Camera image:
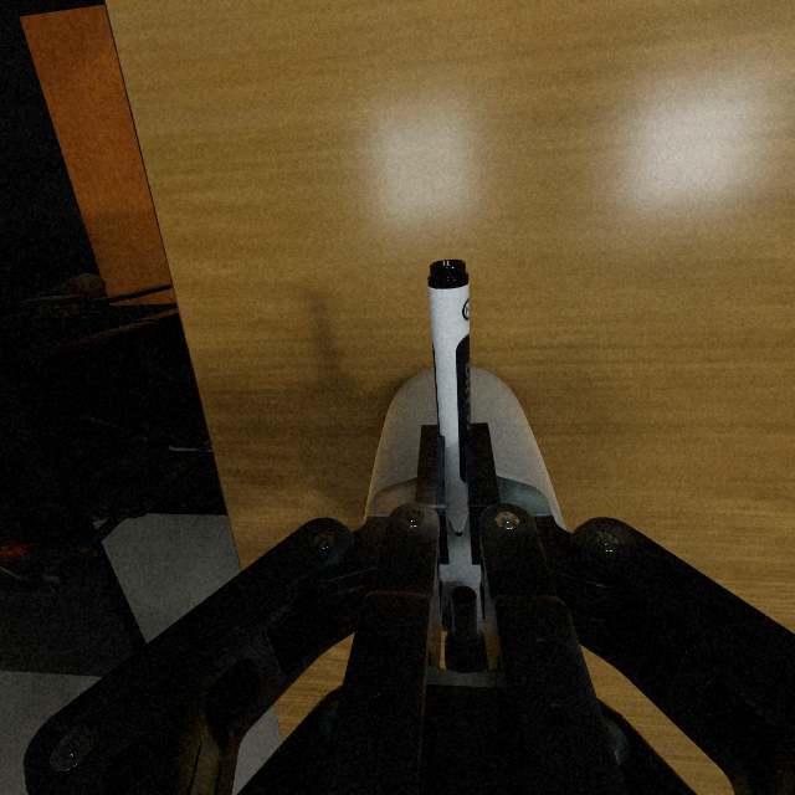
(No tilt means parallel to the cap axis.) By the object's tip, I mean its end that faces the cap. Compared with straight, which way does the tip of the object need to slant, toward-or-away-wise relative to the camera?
Toward the camera

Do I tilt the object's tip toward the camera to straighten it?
Yes.

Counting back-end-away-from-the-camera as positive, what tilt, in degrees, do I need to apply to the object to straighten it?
7 degrees
